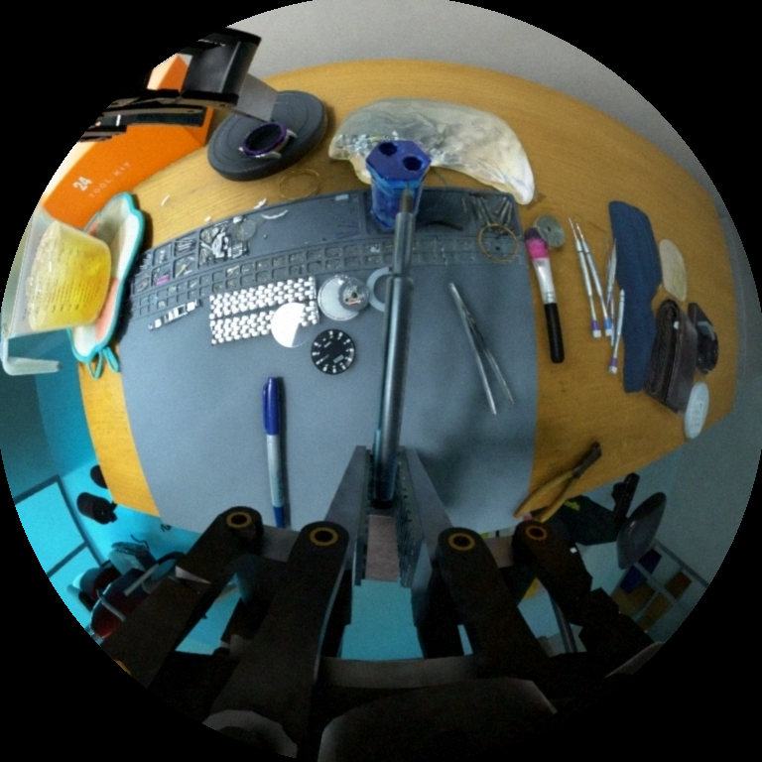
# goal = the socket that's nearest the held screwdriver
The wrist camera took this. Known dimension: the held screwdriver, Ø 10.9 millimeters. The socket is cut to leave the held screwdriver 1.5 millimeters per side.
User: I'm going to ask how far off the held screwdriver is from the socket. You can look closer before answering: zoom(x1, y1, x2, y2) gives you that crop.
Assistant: zoom(310, 380, 440, 510)
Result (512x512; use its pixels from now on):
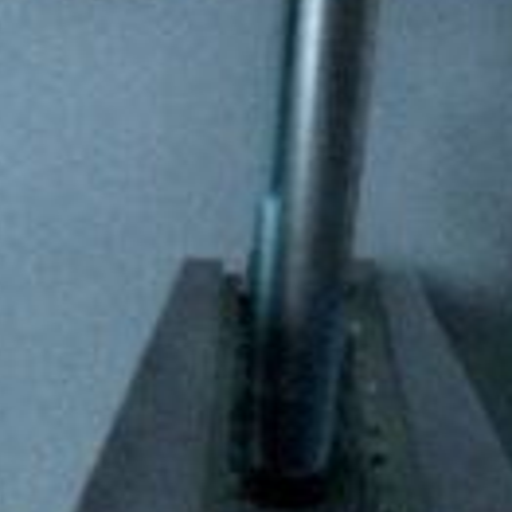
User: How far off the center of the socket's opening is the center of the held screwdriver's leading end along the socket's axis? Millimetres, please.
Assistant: 4.7 mm
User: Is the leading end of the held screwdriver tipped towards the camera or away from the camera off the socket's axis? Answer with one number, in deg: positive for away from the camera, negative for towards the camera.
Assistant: +2
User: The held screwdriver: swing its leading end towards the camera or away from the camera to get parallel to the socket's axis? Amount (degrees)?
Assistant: Towards, 2 degrees
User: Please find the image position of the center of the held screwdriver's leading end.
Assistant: (282, 453)
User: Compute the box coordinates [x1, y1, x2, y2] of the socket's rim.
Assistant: [224, 447, 337, 510]
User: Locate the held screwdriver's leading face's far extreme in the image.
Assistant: (284, 428)
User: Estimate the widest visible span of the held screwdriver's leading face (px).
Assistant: 92 px
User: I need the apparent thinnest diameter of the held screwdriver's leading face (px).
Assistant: 51 px
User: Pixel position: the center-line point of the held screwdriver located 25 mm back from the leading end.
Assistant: (300, 266)
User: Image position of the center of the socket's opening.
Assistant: (281, 477)
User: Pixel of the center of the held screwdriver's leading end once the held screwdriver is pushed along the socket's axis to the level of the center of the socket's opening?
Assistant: (279, 485)
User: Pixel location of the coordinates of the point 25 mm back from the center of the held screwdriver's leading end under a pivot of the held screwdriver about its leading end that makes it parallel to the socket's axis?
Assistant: (299, 262)
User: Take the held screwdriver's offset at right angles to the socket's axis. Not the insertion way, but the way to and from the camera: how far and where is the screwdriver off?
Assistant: 1.7 mm too close to the camera
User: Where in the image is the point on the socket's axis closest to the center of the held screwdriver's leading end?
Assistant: (284, 446)
